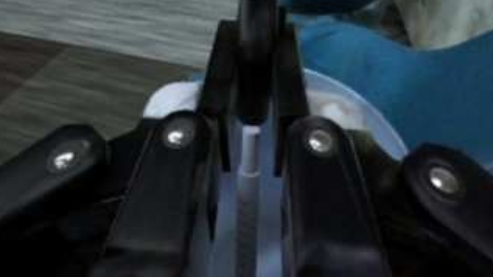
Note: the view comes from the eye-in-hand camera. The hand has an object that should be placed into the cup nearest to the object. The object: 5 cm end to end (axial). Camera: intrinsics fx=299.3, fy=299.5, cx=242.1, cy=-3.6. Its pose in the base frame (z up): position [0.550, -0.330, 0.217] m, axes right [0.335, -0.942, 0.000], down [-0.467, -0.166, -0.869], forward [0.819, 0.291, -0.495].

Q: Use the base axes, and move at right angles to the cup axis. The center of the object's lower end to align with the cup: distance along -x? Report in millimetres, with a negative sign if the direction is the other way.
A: 5.7
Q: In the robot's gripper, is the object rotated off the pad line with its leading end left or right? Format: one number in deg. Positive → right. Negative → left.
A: -1
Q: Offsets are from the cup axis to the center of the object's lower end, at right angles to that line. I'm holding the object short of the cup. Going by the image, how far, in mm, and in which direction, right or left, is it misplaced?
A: 9.4 mm, left
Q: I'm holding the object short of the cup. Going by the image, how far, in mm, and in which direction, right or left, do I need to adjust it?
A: 9.4 mm, right
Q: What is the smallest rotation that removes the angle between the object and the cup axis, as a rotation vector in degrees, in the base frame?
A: [-1, -1, 0]
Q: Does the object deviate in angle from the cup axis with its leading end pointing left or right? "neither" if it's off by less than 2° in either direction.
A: neither
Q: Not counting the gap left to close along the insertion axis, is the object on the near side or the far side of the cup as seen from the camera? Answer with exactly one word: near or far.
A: far
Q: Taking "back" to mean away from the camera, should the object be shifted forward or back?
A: forward
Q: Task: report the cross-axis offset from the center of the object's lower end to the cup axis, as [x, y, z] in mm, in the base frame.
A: [-5.7, -10.9, 0.0]
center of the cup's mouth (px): x=277, y=156
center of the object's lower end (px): x=252, y=111
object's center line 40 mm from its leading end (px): x=257, y=12
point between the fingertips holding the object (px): x=256, y=44
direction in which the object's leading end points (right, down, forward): [-0.02, 0.87, 0.49]
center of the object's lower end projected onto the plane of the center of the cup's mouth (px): x=252, y=132
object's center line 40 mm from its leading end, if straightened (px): x=255, y=13
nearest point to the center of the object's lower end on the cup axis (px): x=279, y=134
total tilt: 1°
